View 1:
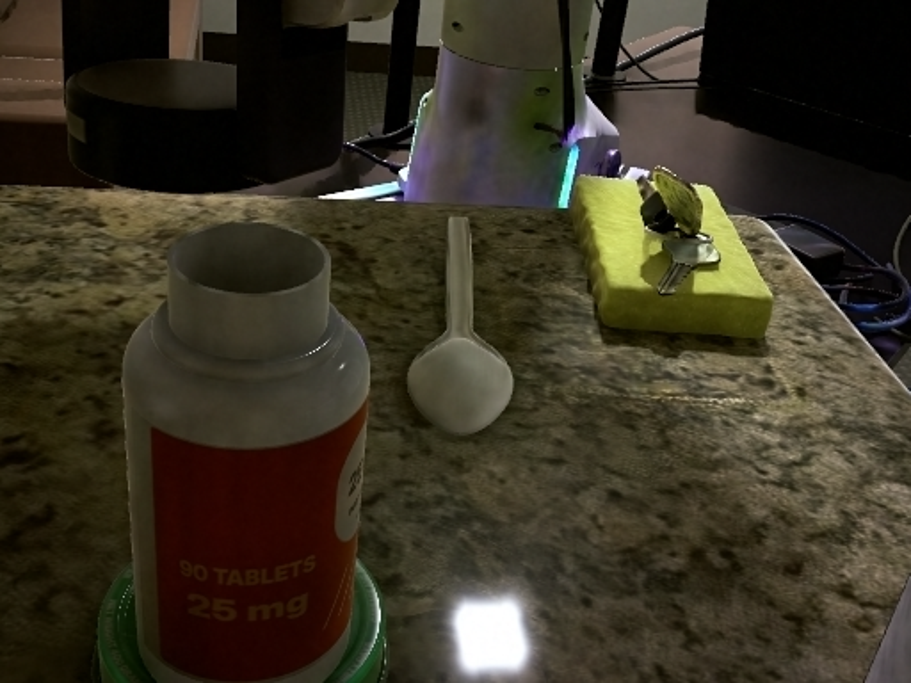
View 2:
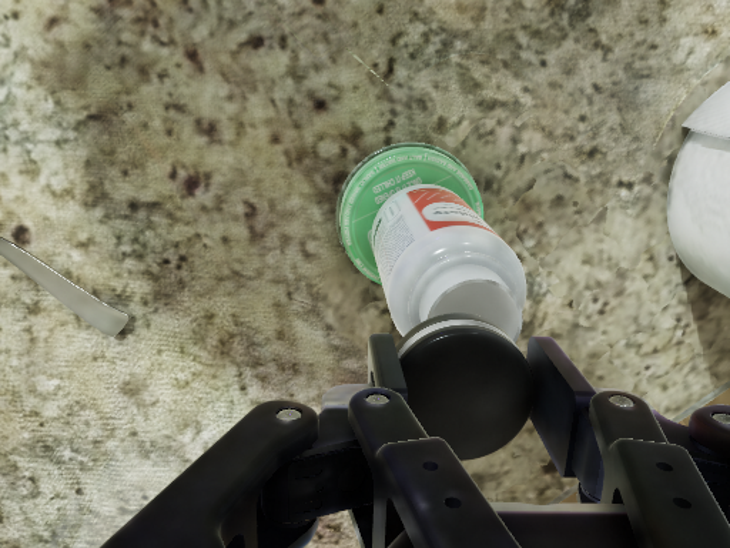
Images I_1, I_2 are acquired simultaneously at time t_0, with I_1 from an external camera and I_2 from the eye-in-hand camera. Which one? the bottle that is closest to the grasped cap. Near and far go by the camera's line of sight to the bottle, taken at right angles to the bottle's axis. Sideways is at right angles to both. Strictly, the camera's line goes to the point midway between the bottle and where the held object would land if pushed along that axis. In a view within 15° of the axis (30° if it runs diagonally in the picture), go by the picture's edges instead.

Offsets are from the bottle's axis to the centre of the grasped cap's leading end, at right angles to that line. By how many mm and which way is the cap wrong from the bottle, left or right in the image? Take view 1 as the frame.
12.6 mm left
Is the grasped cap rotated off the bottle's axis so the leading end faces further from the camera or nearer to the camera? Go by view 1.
nearer
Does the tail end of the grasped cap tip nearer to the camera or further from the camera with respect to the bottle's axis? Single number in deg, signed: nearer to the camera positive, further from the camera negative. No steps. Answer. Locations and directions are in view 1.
-5
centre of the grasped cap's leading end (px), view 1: x=182, y=159
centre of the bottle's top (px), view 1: x=249, y=256
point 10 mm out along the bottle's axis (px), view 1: x=250, y=210
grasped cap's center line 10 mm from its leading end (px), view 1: x=182, y=106
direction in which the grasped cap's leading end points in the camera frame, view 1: [-0.10, 0.89, 0.44]
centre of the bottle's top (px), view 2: x=474, y=324
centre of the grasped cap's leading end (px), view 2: x=454, y=375
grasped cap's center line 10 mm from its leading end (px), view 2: x=460, y=391
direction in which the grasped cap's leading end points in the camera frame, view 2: [-0.02, -0.28, 0.96]
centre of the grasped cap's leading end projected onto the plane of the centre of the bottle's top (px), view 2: x=441, y=345
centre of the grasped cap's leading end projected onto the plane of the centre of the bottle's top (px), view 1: x=184, y=251
